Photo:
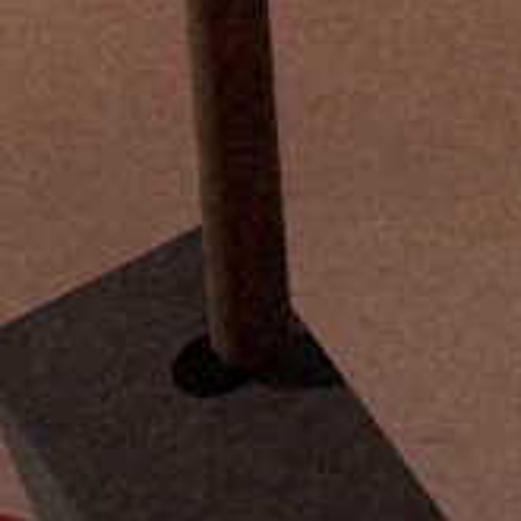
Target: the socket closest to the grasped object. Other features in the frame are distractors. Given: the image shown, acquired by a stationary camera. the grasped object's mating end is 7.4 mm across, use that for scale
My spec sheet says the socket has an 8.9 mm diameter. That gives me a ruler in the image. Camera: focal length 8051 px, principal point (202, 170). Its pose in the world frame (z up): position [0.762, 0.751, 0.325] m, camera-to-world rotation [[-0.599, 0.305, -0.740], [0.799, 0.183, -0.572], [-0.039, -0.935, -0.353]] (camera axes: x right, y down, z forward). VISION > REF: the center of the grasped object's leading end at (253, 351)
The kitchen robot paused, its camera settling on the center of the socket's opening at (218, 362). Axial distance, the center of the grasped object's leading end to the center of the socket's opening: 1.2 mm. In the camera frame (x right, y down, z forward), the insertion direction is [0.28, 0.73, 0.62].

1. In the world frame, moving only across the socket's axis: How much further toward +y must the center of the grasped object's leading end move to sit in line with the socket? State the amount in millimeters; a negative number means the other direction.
-3
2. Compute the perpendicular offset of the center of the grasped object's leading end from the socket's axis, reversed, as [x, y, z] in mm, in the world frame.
[1.1, -3.5, -0.5]
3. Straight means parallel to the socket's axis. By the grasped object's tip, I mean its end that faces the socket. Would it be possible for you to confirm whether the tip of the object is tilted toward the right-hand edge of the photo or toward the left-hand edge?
It is tilted toward the left-hand edge.
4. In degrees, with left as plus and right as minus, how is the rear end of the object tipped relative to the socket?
-14°
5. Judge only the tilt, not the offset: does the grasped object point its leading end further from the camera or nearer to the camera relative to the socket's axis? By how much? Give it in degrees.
nearer, 5°
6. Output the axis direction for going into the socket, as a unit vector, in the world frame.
[-0.40, 0.00, -0.92]
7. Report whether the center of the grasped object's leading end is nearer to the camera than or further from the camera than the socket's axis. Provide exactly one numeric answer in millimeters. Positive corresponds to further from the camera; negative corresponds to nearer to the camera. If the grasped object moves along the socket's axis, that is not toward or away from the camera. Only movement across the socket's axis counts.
-2
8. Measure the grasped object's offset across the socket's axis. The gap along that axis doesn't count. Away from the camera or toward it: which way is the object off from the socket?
toward
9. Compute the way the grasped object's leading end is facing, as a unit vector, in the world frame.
[-0.18, -0.10, -0.98]
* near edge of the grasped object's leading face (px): (262, 374)
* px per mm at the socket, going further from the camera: 7.2
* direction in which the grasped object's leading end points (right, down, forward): [0.07, 0.84, 0.54]
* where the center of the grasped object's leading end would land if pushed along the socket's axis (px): (256, 361)
